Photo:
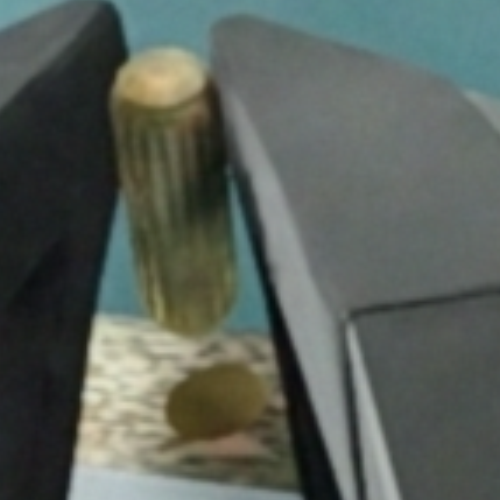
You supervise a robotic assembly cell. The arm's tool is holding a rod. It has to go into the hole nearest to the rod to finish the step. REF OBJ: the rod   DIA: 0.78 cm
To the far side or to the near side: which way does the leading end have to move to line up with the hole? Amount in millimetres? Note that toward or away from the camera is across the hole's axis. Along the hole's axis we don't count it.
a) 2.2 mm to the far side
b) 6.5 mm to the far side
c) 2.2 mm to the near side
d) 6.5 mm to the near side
d
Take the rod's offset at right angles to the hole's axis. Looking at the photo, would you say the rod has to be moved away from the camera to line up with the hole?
No
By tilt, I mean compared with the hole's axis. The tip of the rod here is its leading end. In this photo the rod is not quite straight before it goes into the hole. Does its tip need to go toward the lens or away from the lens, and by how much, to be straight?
Toward the lens, 9°
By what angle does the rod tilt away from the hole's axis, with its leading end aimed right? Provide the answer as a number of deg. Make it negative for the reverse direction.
-8
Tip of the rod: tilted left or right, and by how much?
Left by 8°
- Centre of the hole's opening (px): (215,402)
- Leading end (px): (191,309)
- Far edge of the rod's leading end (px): (181,276)
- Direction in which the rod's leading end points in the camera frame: [0.08, 0.72, 0.68]
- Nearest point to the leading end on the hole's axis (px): (202,366)
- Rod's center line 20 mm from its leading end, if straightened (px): (122,107)
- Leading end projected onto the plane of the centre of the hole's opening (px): (204,345)
